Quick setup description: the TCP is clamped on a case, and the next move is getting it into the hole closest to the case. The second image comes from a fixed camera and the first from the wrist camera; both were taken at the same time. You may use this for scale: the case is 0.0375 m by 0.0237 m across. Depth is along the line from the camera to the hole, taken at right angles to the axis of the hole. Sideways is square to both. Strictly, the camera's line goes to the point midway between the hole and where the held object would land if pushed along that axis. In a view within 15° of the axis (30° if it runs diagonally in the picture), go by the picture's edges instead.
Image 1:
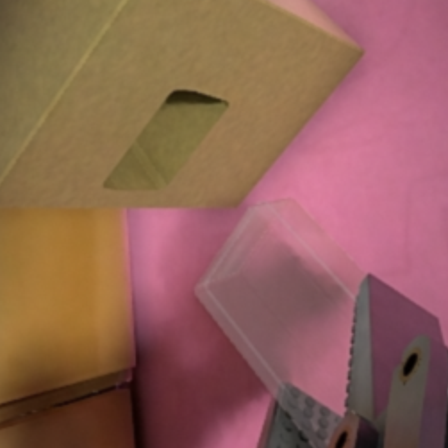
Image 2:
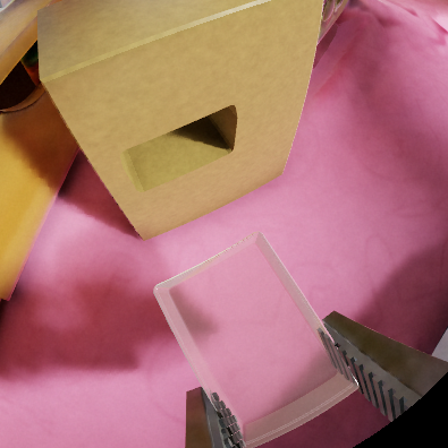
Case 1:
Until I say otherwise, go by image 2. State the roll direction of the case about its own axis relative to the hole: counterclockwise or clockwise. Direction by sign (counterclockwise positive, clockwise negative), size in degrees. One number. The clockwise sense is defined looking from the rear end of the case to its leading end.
6.4
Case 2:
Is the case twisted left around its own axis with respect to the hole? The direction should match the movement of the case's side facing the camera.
Yes
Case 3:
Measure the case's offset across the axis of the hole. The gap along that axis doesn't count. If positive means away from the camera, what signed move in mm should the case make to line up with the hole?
-13.8 mm
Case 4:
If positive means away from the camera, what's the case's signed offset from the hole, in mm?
+13.8 mm
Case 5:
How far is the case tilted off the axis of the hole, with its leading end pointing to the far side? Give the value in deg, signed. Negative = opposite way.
-3.6
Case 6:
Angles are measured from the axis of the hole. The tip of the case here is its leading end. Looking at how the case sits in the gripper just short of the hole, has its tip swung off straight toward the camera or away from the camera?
Its tip has swung 3.6° toward the camera.
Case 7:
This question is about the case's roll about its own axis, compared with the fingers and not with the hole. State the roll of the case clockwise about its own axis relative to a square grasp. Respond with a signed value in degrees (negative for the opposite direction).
-1.3
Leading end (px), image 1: (241, 239)
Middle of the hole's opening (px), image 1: (168, 143)
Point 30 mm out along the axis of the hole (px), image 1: (219, 213)
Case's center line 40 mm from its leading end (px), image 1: (327, 340)
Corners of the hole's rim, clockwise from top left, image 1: (175, 86), (233, 100), (162, 191), (98, 189)
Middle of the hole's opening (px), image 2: (184, 152)
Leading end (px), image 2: (208, 261)
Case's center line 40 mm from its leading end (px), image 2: (267, 361)
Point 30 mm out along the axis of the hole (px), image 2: (226, 227)
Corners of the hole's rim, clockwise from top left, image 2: (116, 153), (237, 101), (235, 150), (136, 194)
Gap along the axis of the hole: 33.8 mm
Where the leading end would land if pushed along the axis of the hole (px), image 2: (169, 182)
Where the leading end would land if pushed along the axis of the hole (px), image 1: (186, 164)
